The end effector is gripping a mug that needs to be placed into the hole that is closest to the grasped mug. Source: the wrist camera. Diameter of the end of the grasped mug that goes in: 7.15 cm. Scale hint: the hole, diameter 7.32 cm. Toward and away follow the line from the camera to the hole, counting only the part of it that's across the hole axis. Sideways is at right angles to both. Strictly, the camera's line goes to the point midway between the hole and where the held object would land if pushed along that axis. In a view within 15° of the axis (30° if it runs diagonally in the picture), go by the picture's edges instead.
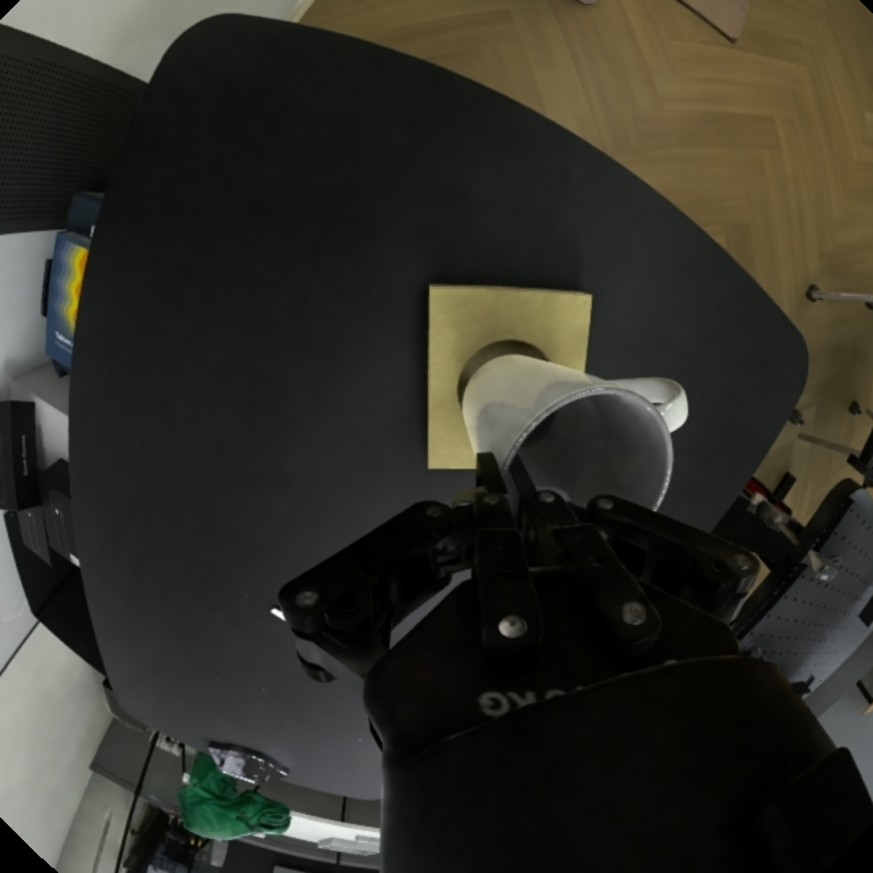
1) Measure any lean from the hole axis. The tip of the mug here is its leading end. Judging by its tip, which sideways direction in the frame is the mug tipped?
Left
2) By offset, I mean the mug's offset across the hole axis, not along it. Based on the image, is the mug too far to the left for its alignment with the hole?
Yes
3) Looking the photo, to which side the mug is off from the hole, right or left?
Left
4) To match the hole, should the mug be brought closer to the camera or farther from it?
Closer
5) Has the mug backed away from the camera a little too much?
Yes
